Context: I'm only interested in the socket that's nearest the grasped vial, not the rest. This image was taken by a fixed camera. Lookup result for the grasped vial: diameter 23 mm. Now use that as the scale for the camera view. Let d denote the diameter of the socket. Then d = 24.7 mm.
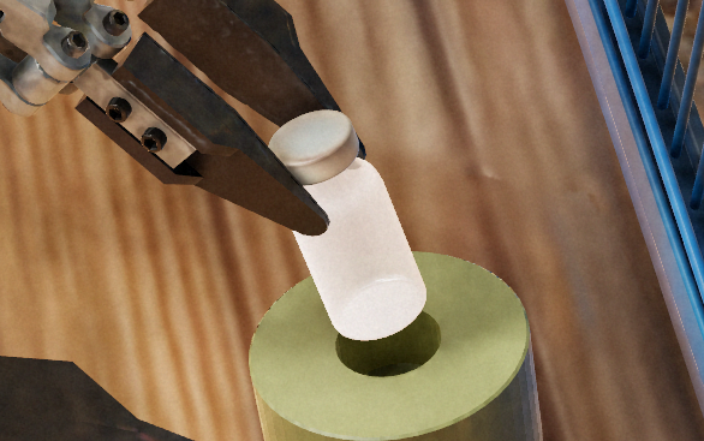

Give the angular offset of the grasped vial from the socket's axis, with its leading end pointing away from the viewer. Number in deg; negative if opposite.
-3

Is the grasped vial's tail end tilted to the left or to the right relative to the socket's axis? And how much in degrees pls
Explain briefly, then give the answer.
Leading end at [381, 310]
50 mm back along its center line: [311, 142]
If it were straight, that would be at [352, 139]
The difference has a component of 41.2 px to the left
At about 4.53 px/mm, that's 41.2 / 4.53 = 9.1 mm
Its tail end leans asin(9.1 / 50) = 10° that way, so its leading end points to the right
Final answer: 10 degrees left

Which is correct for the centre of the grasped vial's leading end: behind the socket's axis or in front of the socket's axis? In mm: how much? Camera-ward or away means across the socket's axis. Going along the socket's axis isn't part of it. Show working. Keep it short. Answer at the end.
Leading end at [381, 310], socket at [388, 340]
Gap along the axis ≈ 5.6 mm
Pushed straight in, it lands at [384, 328]
Its miss has a component of 12.6 px away from the viewer
Scale that way ≈ 2.82 px/mm
Offset = 12.6 / 2.82 = 4.5 mm
Final answer: 4.5 mm behind
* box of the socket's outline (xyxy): [335, 305, 441, 376]
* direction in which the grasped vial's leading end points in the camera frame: [0.31, 0.76, 0.57]
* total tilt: 11 degrees
